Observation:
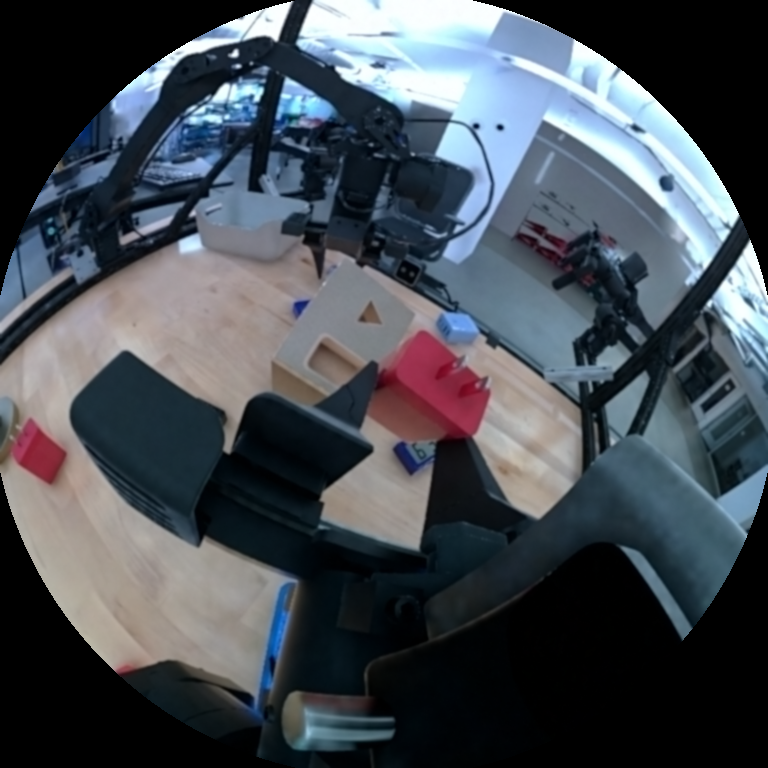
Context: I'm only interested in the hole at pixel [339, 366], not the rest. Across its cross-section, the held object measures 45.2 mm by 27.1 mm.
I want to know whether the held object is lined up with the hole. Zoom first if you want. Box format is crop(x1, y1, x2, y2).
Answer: crop(230, 200, 550, 520)
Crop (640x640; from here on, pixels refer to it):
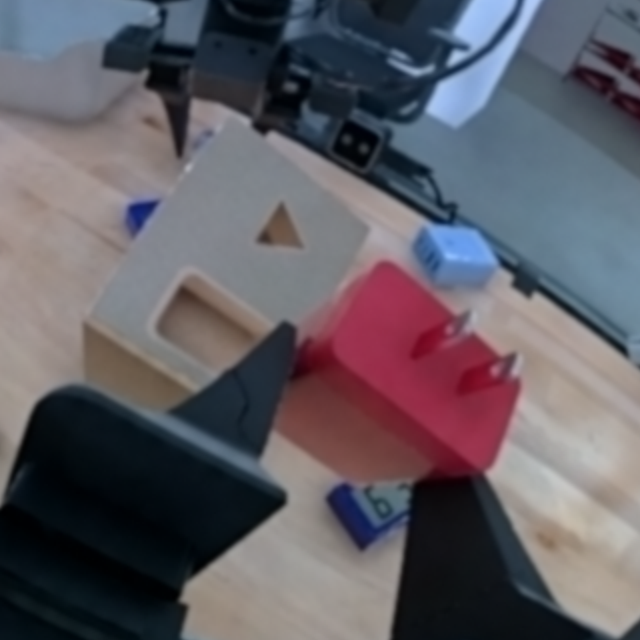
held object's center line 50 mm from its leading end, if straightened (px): [437, 430]
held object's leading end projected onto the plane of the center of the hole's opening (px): [238, 397]

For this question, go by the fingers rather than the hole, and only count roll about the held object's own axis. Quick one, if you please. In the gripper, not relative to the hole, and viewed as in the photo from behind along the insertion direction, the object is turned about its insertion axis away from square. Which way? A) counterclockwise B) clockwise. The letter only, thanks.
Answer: B

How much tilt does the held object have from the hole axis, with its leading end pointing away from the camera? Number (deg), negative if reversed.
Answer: 3

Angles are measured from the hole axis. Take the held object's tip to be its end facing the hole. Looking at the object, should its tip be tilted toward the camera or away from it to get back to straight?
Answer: toward
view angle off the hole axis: 19°

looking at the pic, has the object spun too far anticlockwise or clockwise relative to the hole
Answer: clockwise

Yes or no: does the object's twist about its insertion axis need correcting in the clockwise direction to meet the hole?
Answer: No
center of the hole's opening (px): [218, 332]

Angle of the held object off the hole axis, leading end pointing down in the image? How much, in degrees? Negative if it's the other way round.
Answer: 14

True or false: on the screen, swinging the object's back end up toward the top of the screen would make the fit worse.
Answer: True
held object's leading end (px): [320, 411]
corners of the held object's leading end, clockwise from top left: [281, 329], [396, 417], [359, 492], [233, 404]
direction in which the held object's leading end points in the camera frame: [-0.42, 0.24, 0.88]
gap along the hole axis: 65.9 mm

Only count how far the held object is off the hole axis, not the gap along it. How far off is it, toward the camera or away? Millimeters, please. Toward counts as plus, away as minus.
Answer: -9.3 mm

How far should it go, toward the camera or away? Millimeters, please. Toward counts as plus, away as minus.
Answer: +9.3 mm
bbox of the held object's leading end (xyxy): [233, 329, 396, 492]
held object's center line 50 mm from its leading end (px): [424, 371]
